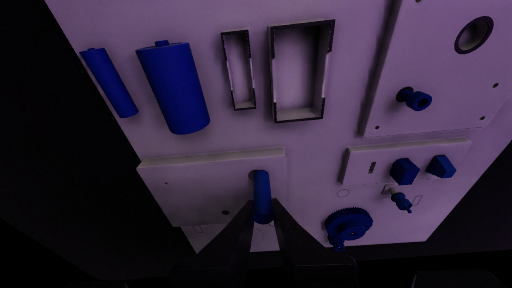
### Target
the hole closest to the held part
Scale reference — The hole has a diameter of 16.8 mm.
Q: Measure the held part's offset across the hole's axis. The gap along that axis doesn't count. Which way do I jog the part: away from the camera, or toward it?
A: away
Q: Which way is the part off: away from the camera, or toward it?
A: toward
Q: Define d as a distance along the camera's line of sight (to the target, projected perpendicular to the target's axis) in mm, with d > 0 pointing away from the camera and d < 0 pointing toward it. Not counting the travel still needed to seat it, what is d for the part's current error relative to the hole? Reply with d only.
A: -2.2
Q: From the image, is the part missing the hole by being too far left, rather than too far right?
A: No
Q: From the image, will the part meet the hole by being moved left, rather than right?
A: Yes
